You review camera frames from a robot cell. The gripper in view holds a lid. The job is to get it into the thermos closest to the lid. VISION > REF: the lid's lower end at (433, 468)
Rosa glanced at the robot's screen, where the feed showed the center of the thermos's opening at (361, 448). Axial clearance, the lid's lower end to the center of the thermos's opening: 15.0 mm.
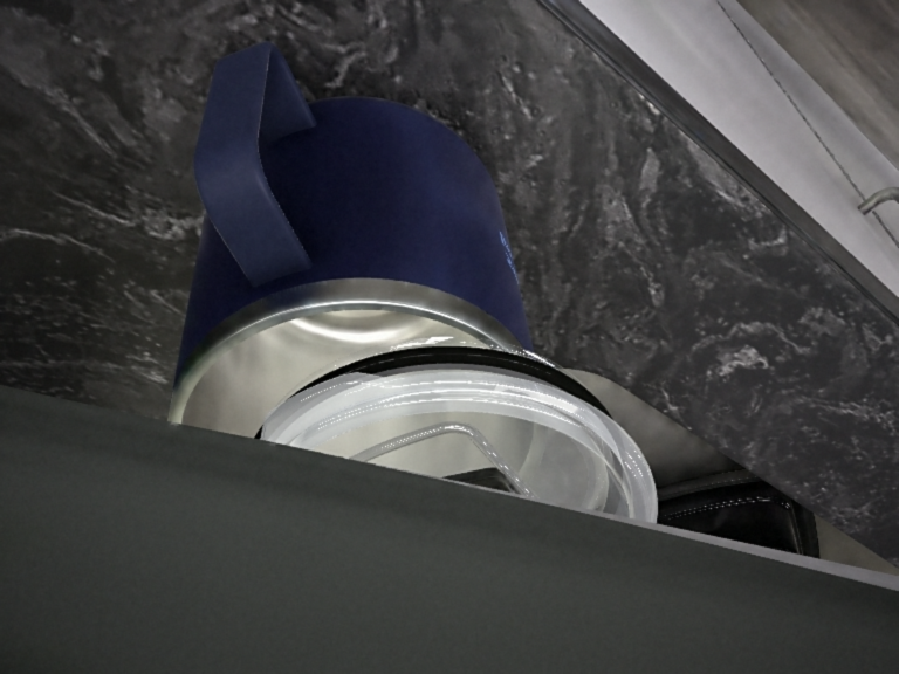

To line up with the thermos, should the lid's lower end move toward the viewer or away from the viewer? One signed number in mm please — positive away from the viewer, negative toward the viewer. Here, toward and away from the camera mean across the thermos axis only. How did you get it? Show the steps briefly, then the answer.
Leading end at (433, 468), thermos at (361, 448)
Gap along the axis ≈ 15.0 mm
Pushed straight in, it lands at (429, 419)
Its miss has a component of 24.1 px toward the viewer
Scale that way ≈ 2.96 px/mm
Offset = 24.1 / 2.96 = 8.1 mm
Final answer: 8.1
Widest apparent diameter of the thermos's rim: 357 px
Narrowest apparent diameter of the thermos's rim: 244 px
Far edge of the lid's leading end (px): (436, 576)
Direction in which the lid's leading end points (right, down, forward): [-0.08, -0.65, 0.76]
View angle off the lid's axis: 48°
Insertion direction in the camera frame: [-0.09, -0.65, 0.76]
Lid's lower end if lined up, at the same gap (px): (362, 497)
